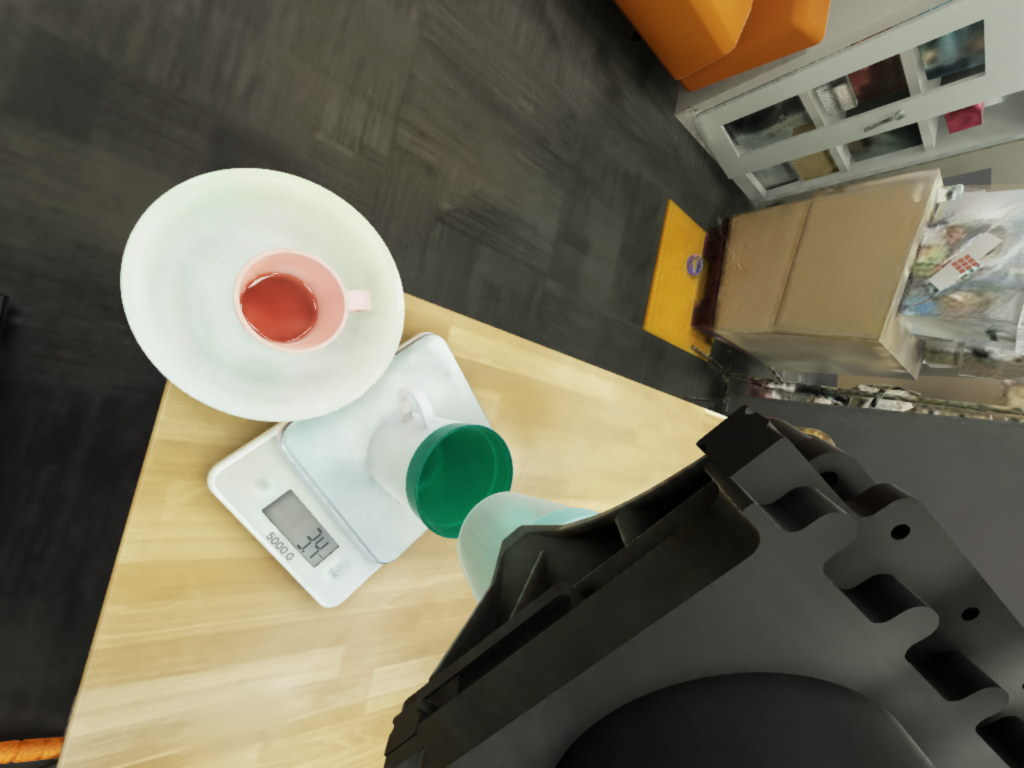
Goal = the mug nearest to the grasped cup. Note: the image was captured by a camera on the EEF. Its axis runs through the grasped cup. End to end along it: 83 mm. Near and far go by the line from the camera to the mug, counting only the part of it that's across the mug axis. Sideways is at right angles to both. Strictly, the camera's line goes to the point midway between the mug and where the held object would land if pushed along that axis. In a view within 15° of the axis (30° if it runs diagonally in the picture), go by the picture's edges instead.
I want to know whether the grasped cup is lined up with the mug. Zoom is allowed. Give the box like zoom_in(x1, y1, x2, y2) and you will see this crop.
zoom_in(300, 420, 630, 750)
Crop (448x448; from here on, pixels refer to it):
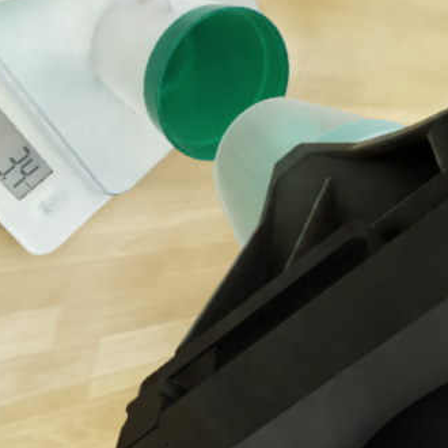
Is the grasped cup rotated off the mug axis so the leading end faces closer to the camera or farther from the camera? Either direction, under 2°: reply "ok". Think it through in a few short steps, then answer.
If it were straight, the grasped cup would be seen about 44° from end-on
It's seen about 32° from end-on
Its tail end leans 44 - 32 = 12° closer to the camera, so its leading end points farther from the camera
Answer: farther
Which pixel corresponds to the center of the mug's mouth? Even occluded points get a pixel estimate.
[229, 83]
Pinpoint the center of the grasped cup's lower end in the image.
[273, 161]
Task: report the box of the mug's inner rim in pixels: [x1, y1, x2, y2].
[160, 10, 287, 157]
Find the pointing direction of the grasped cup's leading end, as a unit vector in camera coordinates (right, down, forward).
[-0.44, 0.00, 0.90]
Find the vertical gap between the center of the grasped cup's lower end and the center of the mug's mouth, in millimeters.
38.8
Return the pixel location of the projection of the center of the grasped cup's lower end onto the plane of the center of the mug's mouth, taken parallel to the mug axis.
[225, 131]
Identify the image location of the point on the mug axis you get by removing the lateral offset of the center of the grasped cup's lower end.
[278, 107]
